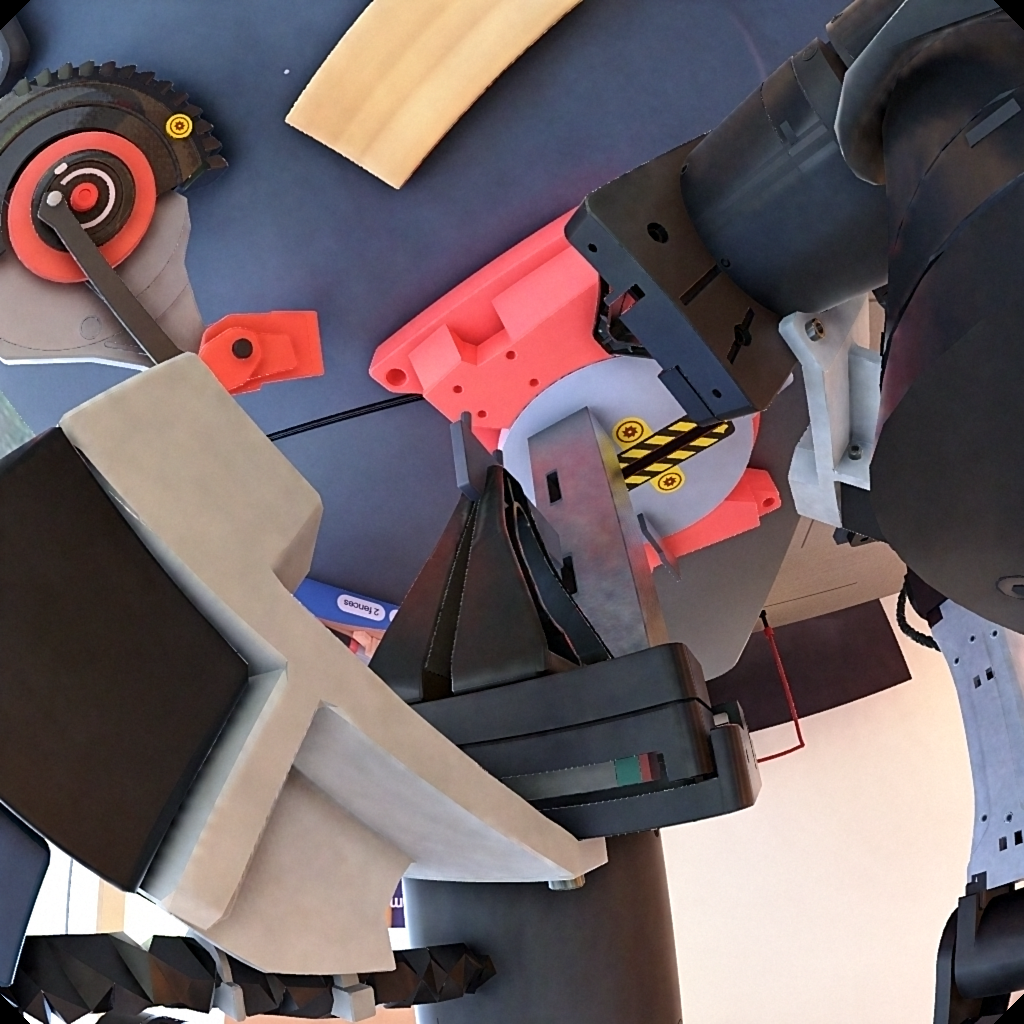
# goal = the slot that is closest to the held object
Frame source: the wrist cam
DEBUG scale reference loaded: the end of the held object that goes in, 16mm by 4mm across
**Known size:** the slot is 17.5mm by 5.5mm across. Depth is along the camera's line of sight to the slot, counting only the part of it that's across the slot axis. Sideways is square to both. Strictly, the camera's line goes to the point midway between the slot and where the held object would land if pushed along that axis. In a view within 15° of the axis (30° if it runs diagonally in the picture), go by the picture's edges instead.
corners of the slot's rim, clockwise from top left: (559, 560), (571, 554), (577, 592), (564, 597)
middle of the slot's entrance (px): (568, 575)
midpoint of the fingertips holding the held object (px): (494, 480)
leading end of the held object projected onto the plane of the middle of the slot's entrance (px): (572, 566)
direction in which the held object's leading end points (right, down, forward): [0.49, 0.53, 0.69]
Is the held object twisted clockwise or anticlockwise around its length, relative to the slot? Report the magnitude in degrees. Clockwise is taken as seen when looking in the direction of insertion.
clockwise, 1°
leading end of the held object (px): (557, 552)
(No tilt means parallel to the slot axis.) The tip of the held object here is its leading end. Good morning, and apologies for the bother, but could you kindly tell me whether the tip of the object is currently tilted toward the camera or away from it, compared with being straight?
Away
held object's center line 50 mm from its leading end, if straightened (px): (474, 475)
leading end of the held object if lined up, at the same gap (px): (552, 562)
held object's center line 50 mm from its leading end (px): (485, 473)
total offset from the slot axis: 4.0 mm
